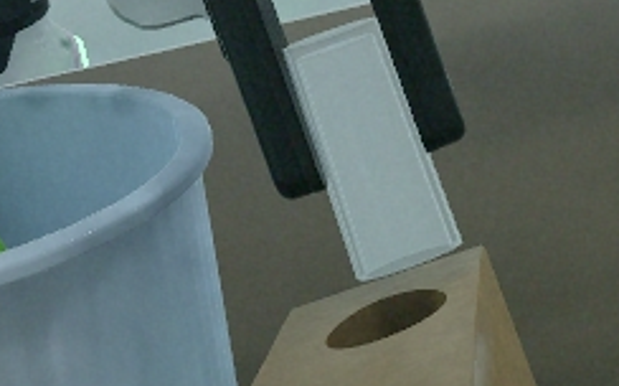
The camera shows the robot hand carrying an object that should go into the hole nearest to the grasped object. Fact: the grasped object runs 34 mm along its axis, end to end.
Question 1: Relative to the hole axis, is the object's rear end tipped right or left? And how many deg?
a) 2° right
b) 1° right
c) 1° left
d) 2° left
a
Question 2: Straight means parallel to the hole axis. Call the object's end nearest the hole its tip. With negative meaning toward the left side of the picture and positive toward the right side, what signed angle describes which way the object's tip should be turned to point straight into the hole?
+2°
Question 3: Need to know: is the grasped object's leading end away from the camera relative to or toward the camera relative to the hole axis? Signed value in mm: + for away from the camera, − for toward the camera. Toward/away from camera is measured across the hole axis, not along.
+7
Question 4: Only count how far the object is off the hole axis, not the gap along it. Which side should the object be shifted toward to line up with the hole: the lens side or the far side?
the lens side
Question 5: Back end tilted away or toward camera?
away
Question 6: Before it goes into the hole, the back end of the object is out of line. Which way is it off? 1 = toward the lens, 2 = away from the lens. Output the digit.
2
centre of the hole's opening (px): (385, 317)
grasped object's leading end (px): (409, 260)
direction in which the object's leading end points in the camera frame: [0.33, 0.94, 0.00]
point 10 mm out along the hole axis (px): (360, 250)
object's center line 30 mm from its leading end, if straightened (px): (334, 64)
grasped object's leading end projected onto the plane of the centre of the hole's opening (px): (420, 287)
